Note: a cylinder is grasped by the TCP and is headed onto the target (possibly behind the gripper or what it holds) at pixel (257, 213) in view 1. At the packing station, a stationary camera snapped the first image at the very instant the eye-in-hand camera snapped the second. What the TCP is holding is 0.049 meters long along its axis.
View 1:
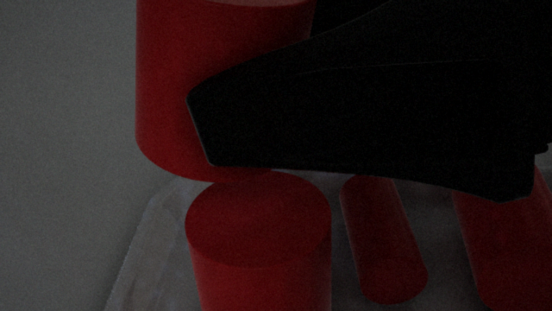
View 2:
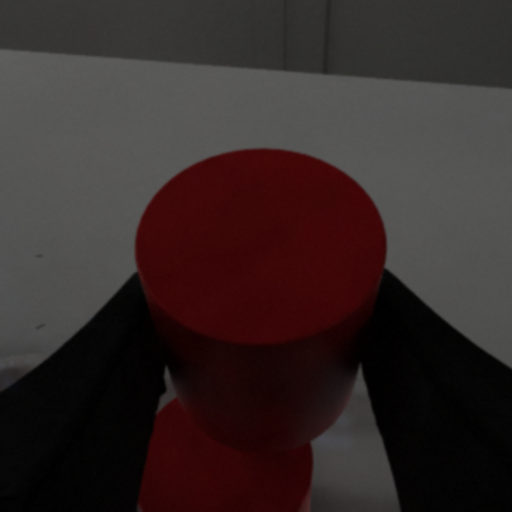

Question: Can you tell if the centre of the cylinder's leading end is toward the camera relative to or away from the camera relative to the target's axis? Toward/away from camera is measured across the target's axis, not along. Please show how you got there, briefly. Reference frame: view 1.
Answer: View 1: leading end at (212, 136), target at (257, 213)
View 2: leading end at (264, 358), target at (223, 455)
Let g be the gap along the axis, d the offset away from view 1's camera, and s the offset to the right in view 1
s ≈ -10.6 mm
In view 1 it looks 24.3 mm out along the axis: 0.75 g + 0.66 d + 0.03 s = 24.3
In view 2 it looks 12.2 mm across the axis (right is positive): 1.0 d - 0.05 s = 12.2
Solving: g = 22.6 mm, d = 11.7 mm
Answer: away

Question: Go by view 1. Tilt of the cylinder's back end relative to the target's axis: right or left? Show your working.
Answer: Leading end at (212, 136)
30 mm back along its center line: (222, 43)
If it were straight, that would be at (198, 42)
The difference has a component of 23.6 px right
At about 3.76 px/mm, that's 23.6 / 3.76 = 6.3 mm
Its back end leans asin(6.3 / 30) = 12° that way, so its leading end points left
Answer: right

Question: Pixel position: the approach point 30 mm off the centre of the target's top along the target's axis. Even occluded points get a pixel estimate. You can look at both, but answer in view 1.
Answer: (249, 131)

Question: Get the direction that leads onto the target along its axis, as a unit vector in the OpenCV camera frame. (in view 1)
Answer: [0.06, 0.81, 0.58]

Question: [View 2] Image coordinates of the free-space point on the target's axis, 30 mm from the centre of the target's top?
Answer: (215, 380)

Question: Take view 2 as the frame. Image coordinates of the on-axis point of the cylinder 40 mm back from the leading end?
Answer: (261, 261)

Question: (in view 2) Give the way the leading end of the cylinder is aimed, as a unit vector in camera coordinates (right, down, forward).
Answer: [0.01, 0.67, 0.74]

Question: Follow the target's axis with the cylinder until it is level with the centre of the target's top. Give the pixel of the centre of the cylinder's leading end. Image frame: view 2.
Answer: (265, 413)

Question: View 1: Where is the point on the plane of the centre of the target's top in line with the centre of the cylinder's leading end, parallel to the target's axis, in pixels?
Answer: (221, 194)

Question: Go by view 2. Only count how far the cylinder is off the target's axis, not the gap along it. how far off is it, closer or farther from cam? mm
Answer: farther, 10.9 mm

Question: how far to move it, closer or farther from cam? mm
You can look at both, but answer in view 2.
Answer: closer, 10.9 mm
